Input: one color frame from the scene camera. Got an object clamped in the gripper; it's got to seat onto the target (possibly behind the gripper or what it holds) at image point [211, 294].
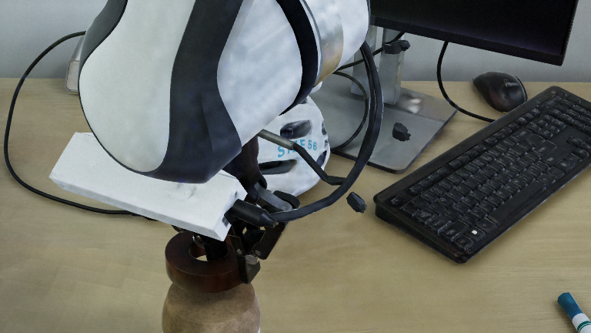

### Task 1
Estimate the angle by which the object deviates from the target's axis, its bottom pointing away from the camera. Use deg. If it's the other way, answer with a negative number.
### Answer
-3.5

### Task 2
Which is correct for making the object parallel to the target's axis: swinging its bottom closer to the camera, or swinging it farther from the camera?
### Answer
Farther

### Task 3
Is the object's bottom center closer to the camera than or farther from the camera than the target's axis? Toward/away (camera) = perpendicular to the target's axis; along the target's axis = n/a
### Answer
Farther

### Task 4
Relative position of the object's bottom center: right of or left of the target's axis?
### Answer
Left

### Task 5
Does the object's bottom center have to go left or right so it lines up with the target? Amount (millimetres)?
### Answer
Right, 1.5 mm

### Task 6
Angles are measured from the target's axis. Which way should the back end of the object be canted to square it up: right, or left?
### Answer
It should be canted right.
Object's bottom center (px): (209, 266)
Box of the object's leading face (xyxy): [165, 242, 253, 293]
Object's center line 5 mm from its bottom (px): (209, 262)
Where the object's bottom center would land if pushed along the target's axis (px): (209, 284)
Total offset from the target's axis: 13.3 mm
